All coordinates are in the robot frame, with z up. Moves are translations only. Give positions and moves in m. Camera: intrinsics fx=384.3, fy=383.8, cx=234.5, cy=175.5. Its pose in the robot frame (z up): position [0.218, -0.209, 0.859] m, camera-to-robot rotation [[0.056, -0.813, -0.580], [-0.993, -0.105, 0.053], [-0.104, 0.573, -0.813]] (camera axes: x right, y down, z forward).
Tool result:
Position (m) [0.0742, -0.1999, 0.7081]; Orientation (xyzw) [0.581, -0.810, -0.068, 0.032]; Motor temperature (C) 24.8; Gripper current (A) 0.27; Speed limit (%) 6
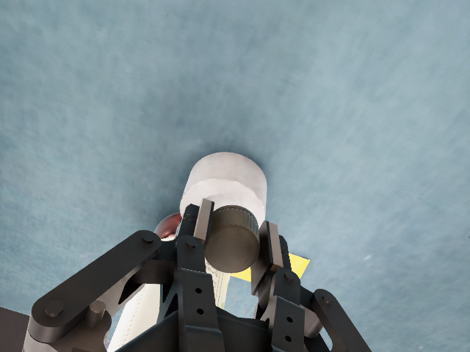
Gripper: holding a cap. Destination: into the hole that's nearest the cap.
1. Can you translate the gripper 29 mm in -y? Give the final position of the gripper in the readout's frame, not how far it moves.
[0.0742, -0.2289, 0.7081]

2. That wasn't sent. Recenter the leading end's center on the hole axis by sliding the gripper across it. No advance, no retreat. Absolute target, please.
[0.0571, -0.1909, 0.7081]
